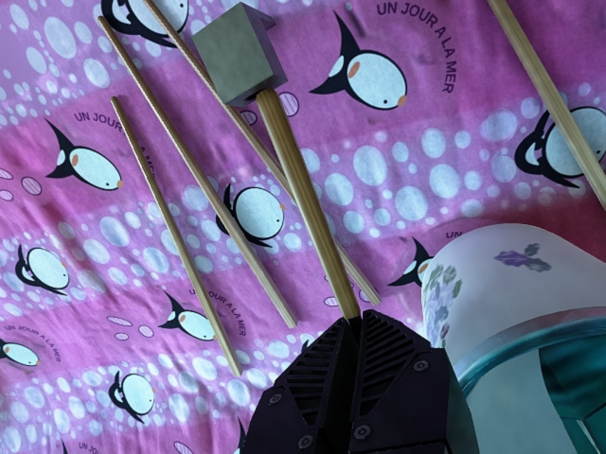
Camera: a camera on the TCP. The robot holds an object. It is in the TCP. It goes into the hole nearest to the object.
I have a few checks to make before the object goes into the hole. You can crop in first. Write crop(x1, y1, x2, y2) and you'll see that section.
crop(210, 40, 340, 170)
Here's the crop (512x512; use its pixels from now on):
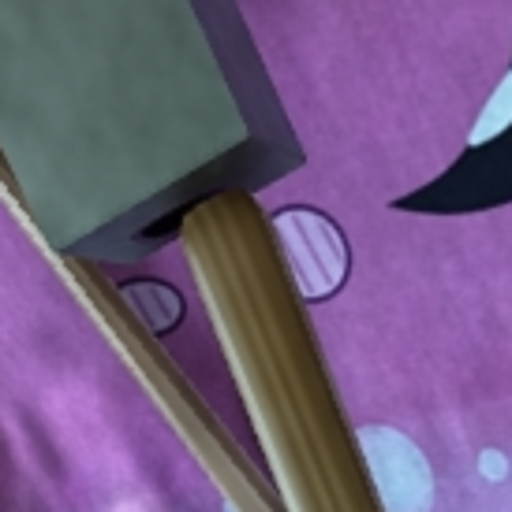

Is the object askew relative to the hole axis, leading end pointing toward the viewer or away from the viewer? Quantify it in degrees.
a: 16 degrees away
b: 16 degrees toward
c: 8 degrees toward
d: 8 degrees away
d
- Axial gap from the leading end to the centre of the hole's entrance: 1.7 mm
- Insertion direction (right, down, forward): [-0.42, -0.90, -0.13]
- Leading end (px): [215, 203]
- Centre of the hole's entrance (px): [187, 213]

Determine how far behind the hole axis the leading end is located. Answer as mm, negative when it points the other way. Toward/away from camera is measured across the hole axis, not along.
-5.0
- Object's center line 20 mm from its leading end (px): [280, 367]
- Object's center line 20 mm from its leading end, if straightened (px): [291, 368]
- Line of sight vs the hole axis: 75 degrees

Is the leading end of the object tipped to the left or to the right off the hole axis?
Right
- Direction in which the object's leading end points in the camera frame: [-0.37, -0.93, 0.00]
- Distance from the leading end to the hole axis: 6.0 mm
